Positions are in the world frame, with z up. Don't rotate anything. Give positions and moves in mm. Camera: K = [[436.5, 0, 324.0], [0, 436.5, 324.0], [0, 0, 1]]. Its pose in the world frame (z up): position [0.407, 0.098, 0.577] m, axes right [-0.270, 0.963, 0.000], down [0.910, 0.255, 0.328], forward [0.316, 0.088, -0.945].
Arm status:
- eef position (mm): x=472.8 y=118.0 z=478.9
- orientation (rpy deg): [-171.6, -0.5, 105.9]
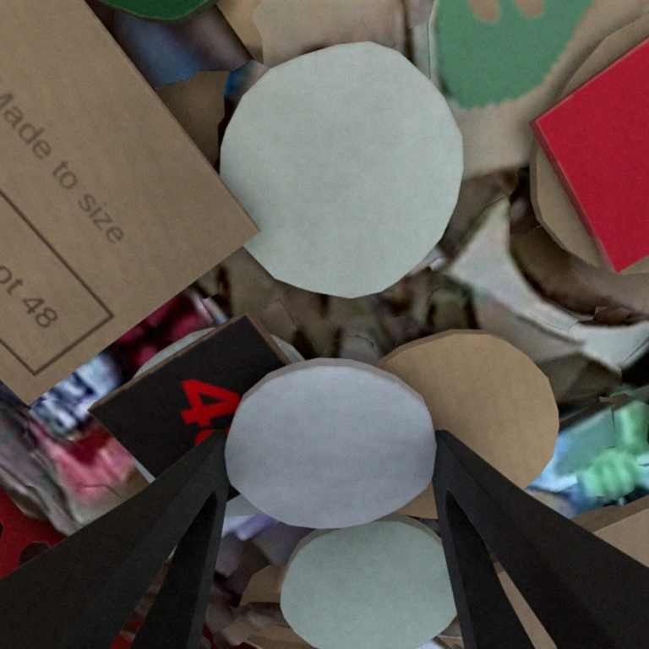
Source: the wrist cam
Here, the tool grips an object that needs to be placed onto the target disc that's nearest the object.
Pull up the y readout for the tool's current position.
118.0 mm
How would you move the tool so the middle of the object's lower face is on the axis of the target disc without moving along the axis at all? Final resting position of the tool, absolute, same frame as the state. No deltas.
x=462.7 y=148.1 z=478.9
